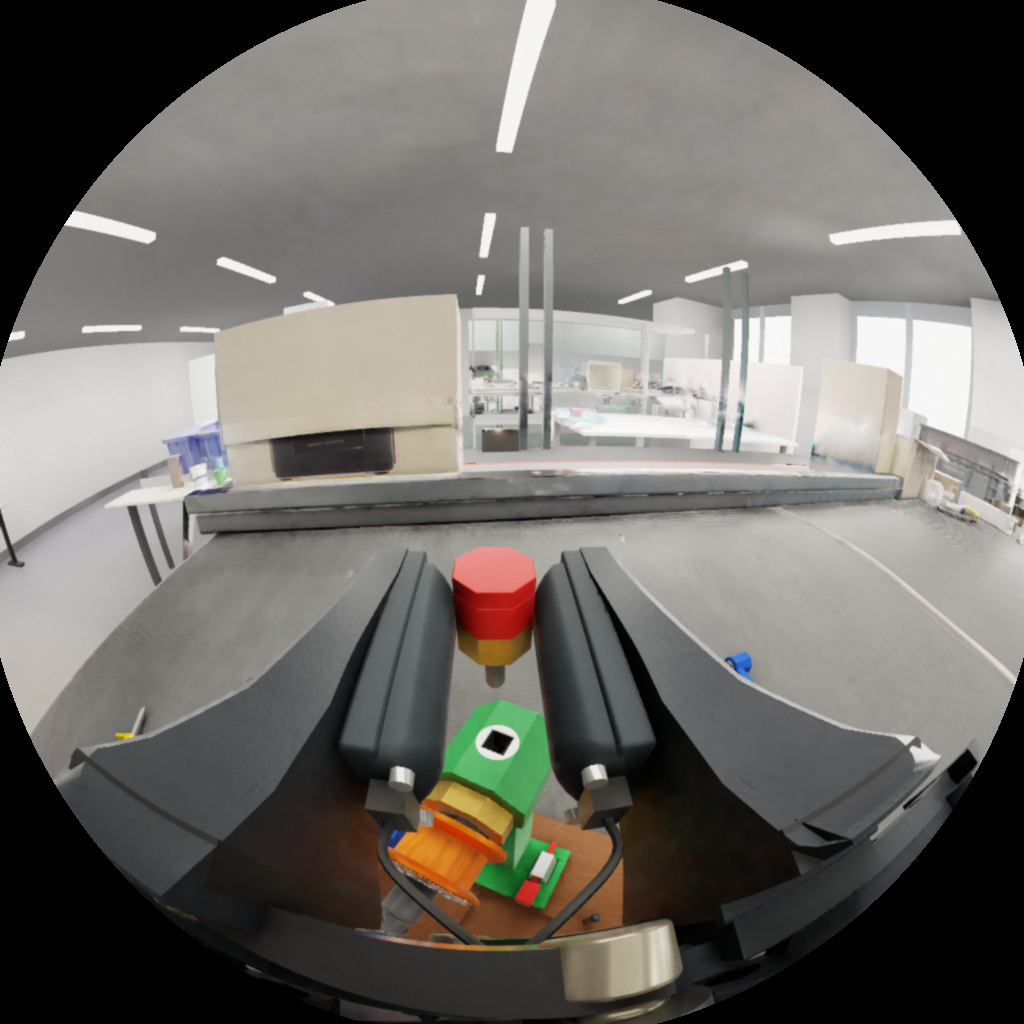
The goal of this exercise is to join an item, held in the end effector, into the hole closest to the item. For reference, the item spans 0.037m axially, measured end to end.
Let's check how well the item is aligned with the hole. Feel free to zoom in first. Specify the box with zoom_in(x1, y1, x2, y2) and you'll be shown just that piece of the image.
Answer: zoom_in(410, 570, 610, 770)
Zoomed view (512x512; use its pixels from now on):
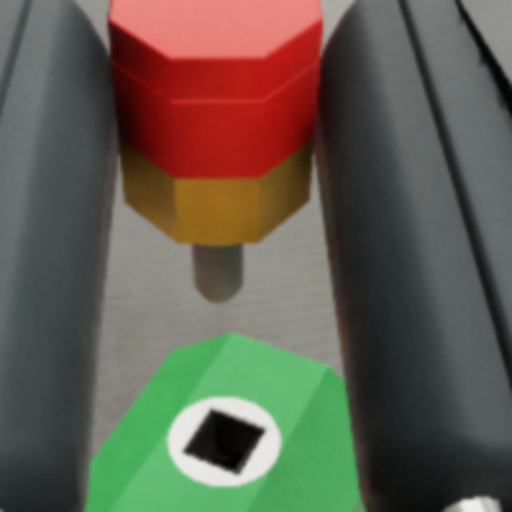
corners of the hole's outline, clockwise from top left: (212, 410), (262, 429), (237, 471), (185, 450)
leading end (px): (218, 291)
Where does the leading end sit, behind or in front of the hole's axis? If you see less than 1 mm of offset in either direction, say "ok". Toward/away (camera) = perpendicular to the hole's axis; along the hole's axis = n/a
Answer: behind
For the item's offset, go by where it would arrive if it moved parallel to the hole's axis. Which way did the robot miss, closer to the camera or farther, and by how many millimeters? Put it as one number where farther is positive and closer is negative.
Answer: +2.9 mm
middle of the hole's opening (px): (224, 440)
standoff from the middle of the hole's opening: 24.6 mm
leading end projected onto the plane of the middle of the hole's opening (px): (223, 420)
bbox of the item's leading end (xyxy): [195, 273, 241, 308]
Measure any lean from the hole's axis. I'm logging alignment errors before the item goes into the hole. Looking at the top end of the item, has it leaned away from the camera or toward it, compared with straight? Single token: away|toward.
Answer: toward
